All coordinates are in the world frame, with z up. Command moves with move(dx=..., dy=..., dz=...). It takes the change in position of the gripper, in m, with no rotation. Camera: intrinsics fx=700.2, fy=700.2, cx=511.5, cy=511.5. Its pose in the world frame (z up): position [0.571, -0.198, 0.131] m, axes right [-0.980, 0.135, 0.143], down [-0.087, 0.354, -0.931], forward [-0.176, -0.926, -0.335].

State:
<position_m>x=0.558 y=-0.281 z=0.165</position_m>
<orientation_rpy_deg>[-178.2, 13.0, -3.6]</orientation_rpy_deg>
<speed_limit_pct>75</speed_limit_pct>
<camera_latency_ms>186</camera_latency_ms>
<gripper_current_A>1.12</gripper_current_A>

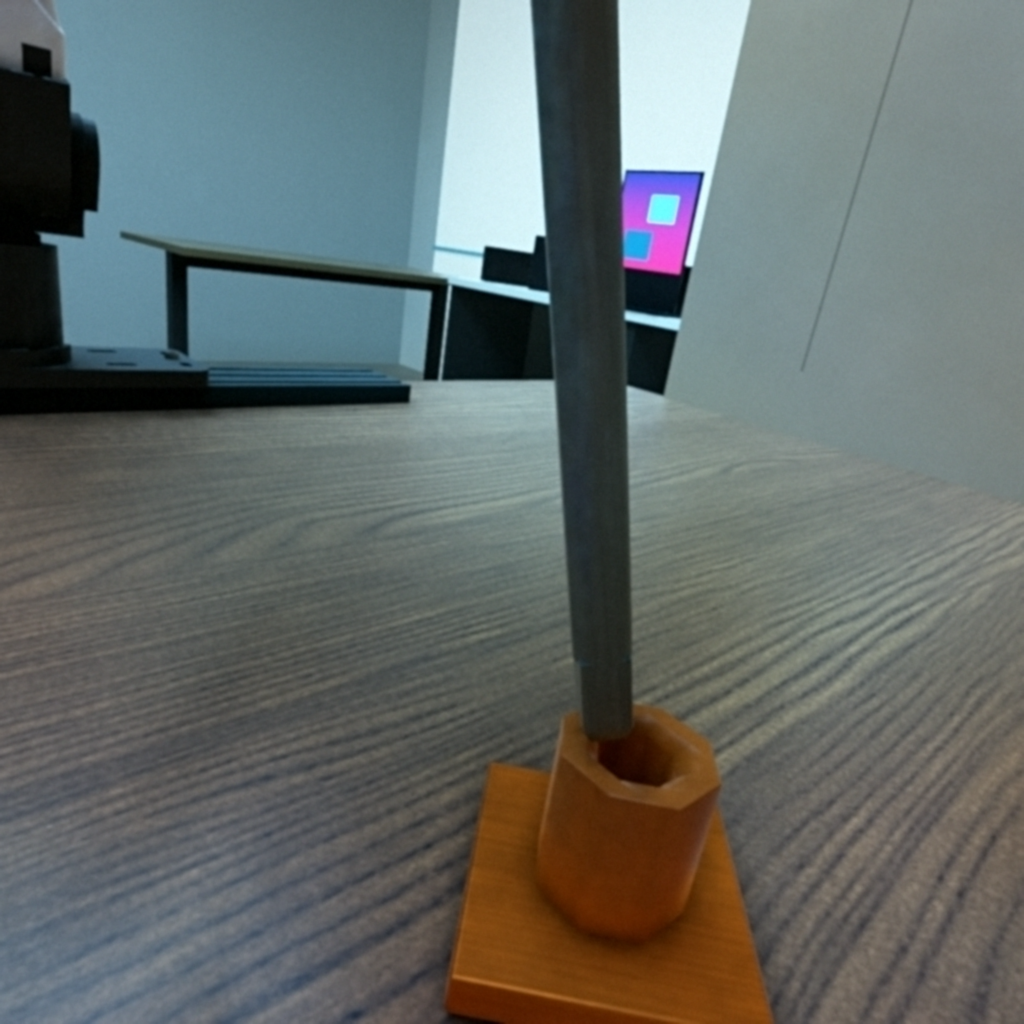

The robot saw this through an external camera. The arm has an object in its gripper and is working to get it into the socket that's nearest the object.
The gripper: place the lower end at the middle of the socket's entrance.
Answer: move(dx=-0.007, dy=0.000, dz=-0.003)
